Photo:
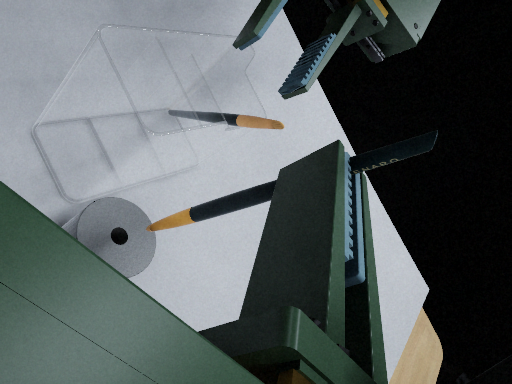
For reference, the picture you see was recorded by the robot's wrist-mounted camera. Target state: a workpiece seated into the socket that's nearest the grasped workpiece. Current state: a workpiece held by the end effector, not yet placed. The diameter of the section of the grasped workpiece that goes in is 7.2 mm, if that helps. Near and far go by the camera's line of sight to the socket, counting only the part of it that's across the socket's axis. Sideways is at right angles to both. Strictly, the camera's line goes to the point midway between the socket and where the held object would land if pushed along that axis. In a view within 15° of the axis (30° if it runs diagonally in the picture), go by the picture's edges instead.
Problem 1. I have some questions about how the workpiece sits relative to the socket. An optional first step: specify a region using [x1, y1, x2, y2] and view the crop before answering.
[90, 180, 190, 280]
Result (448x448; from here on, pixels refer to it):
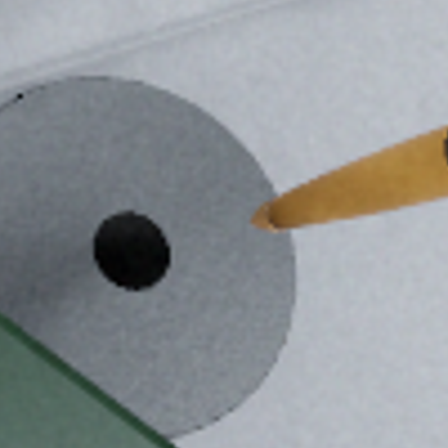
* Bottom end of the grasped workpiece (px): [249, 222]
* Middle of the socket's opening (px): [132, 251]
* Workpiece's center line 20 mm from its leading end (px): [348, 192]
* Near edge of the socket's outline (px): [99, 270]
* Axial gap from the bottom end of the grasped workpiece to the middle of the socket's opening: 18 mm
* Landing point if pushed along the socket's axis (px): [176, 266]
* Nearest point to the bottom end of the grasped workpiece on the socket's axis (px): [204, 205]
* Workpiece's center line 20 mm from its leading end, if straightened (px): [343, 166]
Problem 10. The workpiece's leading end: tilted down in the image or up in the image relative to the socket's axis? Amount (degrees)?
8 degrees up
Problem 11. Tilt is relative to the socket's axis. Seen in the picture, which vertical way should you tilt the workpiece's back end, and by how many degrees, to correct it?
Up, 8°
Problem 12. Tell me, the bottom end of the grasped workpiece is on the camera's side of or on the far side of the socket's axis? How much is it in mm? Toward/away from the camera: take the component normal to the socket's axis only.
4 mm to the far side
